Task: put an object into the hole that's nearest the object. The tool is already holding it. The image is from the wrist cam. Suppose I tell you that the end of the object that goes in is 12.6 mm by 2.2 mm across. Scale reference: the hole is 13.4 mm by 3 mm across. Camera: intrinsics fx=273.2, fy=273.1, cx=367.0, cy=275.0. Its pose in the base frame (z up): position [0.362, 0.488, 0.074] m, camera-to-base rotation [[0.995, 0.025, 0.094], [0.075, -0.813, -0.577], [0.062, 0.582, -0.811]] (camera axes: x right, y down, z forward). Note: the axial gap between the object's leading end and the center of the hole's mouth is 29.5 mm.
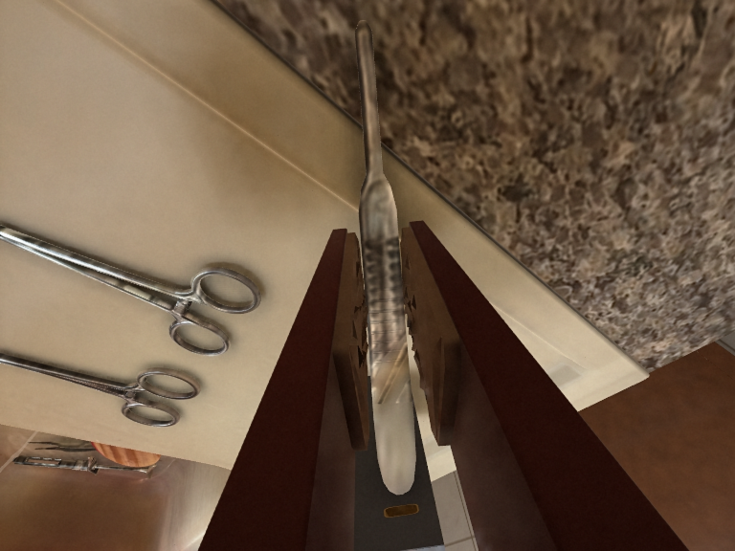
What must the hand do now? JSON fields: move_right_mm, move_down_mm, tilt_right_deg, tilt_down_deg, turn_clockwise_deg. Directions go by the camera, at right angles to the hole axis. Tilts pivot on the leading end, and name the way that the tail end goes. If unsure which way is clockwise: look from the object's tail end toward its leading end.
{"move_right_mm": -3.2, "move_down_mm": -2.0, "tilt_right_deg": -6, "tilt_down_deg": 18, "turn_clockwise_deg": -3}
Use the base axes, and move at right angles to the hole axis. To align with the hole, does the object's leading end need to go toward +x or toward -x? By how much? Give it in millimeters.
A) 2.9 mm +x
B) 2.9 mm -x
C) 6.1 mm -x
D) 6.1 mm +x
B
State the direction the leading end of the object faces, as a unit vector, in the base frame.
[0.14, -0.94, 0.31]
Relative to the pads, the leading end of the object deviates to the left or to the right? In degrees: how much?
left, 1°
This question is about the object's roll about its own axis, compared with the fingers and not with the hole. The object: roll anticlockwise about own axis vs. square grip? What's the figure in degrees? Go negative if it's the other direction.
-1
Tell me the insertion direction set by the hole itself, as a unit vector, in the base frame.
[0.28, -0.96, 0.00]
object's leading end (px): [399, 493]
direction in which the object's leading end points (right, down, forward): [0.09, 0.95, 0.31]
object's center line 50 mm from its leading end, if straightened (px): [371, 426]
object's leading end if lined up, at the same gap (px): [390, 486]
